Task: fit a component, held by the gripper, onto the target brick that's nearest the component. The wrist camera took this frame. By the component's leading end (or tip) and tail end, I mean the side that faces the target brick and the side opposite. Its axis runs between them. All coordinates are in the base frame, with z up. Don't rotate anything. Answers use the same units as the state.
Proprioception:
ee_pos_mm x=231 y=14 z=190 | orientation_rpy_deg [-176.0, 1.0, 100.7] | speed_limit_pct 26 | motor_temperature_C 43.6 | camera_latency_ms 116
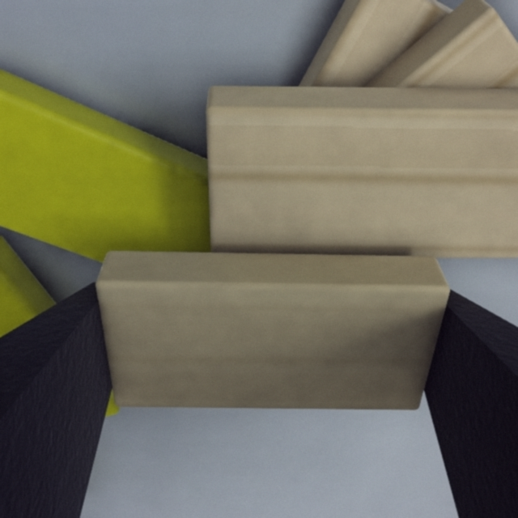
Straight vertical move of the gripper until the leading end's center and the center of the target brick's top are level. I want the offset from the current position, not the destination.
x=0 y=0 z=-3
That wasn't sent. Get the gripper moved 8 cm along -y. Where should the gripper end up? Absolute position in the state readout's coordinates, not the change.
x=231 y=-66 z=190
